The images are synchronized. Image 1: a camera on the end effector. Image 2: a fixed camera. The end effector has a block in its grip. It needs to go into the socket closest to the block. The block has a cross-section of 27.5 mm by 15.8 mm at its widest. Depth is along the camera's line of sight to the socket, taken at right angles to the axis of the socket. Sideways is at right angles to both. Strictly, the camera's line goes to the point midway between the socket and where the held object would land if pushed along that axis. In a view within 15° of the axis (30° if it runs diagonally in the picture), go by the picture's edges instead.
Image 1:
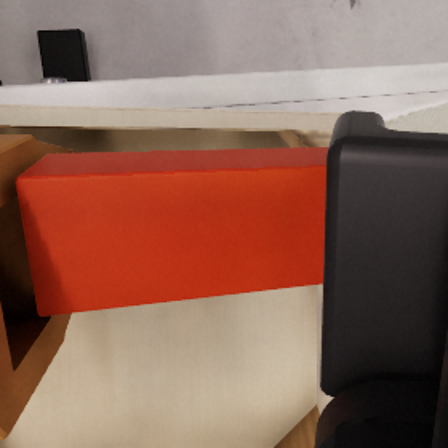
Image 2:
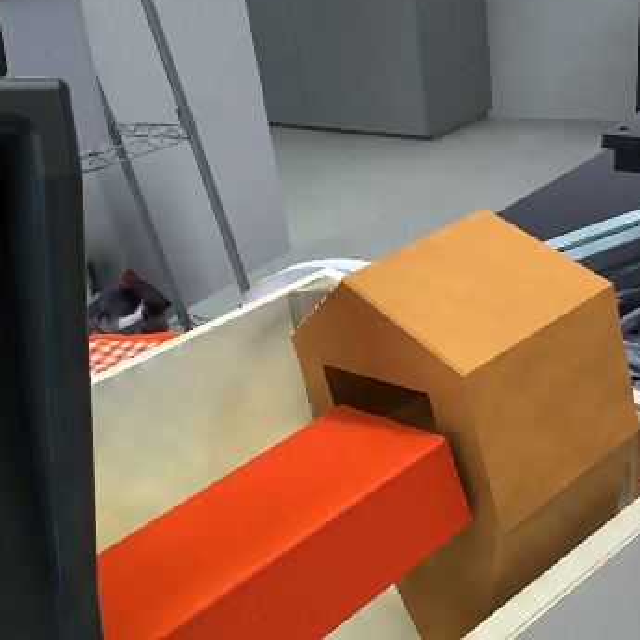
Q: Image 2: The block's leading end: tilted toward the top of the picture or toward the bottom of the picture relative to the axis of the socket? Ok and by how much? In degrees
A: Up, 1 degree
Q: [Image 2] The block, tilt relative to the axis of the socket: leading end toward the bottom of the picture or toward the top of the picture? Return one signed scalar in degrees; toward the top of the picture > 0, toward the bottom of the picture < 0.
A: 1
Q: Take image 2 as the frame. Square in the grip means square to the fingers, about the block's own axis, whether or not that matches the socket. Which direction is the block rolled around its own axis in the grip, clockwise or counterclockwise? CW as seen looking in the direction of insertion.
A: Clockwise
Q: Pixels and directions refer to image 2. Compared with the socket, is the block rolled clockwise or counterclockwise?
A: Counterclockwise
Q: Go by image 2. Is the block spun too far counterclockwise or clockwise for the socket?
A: Counterclockwise
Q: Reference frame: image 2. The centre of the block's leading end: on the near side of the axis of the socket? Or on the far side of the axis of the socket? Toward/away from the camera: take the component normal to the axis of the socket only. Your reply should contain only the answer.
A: Near side
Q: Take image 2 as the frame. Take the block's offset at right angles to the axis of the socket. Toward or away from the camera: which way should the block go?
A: Away from the camera
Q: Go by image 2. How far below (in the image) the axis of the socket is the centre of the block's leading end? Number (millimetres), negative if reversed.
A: 7.0
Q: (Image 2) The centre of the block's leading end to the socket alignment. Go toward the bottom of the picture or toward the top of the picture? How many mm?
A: Up, 7.0 mm
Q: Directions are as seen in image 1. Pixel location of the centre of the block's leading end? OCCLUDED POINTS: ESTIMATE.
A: (41, 232)
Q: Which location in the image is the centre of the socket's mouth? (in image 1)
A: (22, 274)
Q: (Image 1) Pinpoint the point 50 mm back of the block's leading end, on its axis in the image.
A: (303, 214)
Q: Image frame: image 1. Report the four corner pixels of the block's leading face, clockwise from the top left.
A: (12, 177), (46, 152), (64, 275), (37, 318)
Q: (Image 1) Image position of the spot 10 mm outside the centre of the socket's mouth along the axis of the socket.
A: (84, 269)
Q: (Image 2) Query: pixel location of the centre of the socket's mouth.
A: (382, 421)
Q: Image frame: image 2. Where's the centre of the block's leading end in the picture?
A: (402, 457)
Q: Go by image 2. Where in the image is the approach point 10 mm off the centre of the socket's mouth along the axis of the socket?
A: (339, 447)
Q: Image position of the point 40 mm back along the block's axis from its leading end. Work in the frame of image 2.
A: (205, 593)
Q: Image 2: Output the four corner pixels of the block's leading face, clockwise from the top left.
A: (341, 402), (447, 435), (475, 523), (366, 475)
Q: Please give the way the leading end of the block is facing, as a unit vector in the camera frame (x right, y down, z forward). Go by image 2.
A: [0.81, -0.41, 0.41]
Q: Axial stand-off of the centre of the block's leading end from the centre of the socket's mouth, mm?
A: 2.3 mm
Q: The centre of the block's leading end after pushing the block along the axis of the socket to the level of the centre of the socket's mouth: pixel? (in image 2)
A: (412, 451)
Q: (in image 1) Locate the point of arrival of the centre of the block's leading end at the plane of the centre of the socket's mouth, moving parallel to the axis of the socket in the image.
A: (27, 233)
